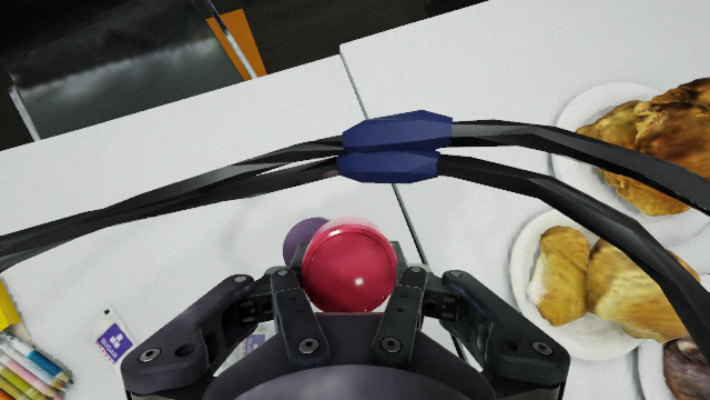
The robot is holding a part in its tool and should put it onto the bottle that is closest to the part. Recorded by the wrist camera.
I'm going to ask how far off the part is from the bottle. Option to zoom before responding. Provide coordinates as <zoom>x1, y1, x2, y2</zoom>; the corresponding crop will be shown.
<zoom>230, 140, 440, 350</zoom>
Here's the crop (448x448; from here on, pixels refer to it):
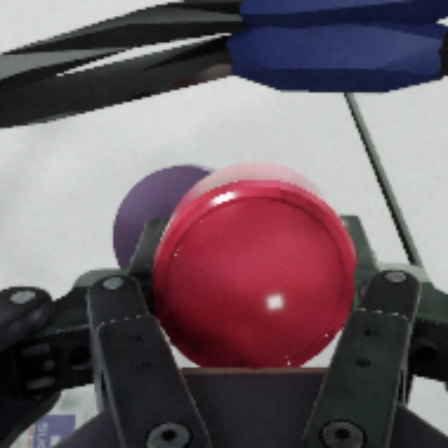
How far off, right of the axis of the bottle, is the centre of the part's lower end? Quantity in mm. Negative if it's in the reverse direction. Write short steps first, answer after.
Leading end at x=253, y=249, bottle at x=180, y=233
Gap along the axis ≈ 14.2 mm
Pushed straight on, it lands at x=252, y=249
Its miss has a component of 72.2 px right
Scale that way ≈ 3.24 px/mm
Offset = 72.2 / 3.24 = 22.3 mm
Answer: 22.3
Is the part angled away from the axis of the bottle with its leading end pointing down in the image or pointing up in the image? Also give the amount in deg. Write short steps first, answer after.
Leading end at x=253, y=249
20 mm back along its center line: x=254, y=275
If it were straight, that would be at x=254, y=250
The difference has a component of 24.8 px down in the image
At about 4.03 px/mm, that's 24.8 / 4.03 = 6.2 mm
Its back end leans asin(6.2 / 20) = 18° that way, so its leading end points up in the image
Answer: up, 18°
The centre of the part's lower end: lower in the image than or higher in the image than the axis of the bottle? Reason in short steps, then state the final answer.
Leading end at x=253, y=249, bottle at x=180, y=233
Gap along the axis ≈ 14.2 mm
Pushed straight on, it lands at x=252, y=249
Its miss has a component of 16.1 px down in the image
Scale that way ≈ 3.3 px/mm
Offset = 16.1 / 3.3 = 4.9 mm
Answer: lower
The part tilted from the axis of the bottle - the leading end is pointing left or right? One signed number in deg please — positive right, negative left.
0
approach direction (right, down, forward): [-0.04, 0.19, 0.98]
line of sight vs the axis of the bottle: 6°
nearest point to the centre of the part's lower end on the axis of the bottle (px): x=175, y=232
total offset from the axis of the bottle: 22.8 mm
